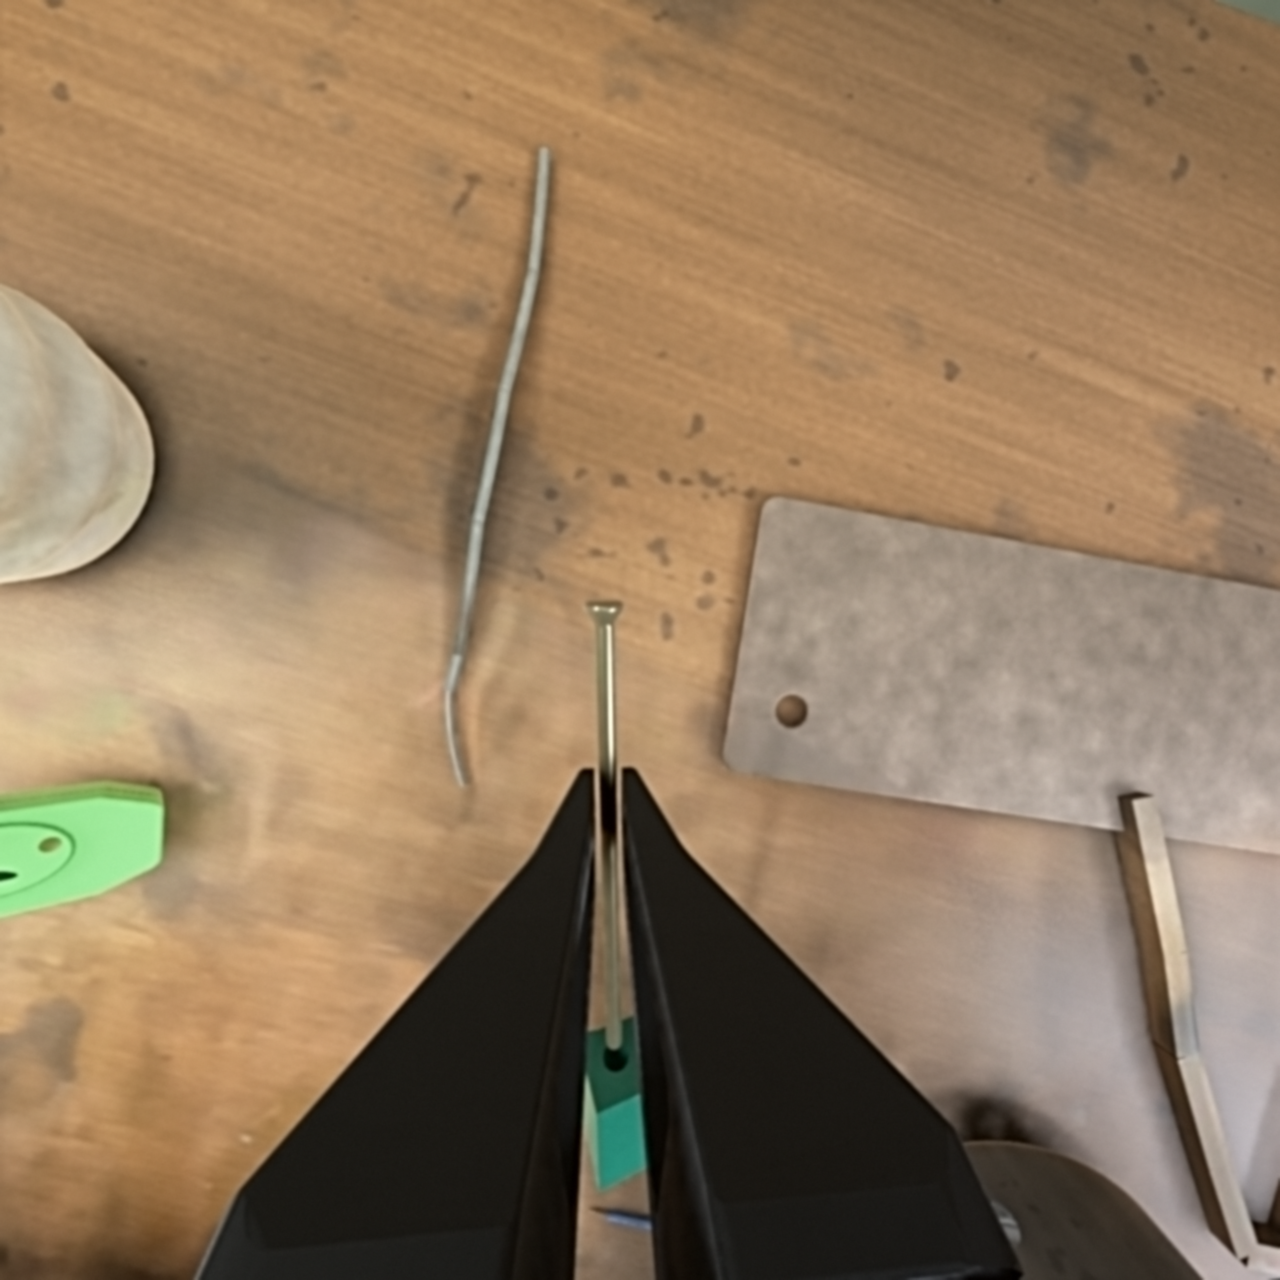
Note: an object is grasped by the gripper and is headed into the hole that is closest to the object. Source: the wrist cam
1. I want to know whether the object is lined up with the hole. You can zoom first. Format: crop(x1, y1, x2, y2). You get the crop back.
crop(530, 950, 720, 1140)
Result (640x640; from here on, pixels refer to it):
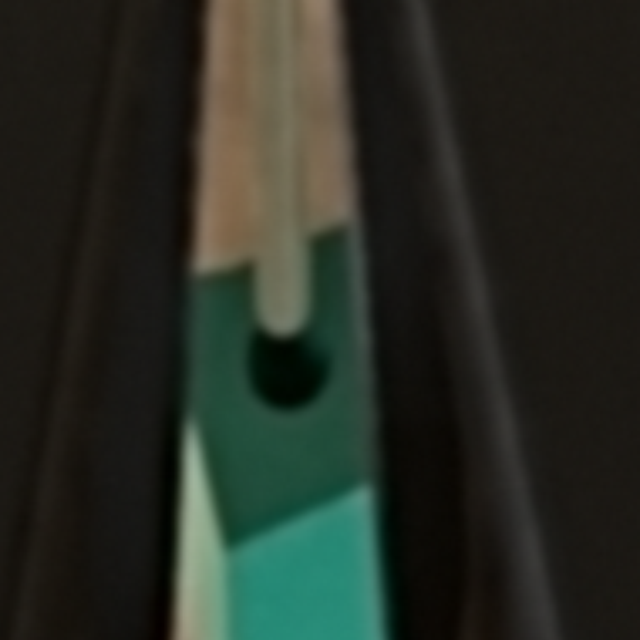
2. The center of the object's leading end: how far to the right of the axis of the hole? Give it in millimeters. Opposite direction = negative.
-0.4
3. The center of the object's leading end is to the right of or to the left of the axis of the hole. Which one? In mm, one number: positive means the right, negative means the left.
-0.4
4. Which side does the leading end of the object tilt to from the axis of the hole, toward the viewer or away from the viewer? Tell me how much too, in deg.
toward, 2 degrees
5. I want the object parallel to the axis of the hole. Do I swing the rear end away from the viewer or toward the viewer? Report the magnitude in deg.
toward, 2 degrees
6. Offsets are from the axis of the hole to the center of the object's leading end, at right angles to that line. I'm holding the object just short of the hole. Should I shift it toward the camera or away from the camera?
I should shift it away from the camera.
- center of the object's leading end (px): (283, 311)
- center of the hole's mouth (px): (289, 358)
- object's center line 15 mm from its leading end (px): (279, 153)
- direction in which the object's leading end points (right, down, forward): [0.01, 0.97, 0.23]
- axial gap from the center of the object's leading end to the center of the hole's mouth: 7.7 mm
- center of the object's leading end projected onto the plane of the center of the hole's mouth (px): (284, 383)
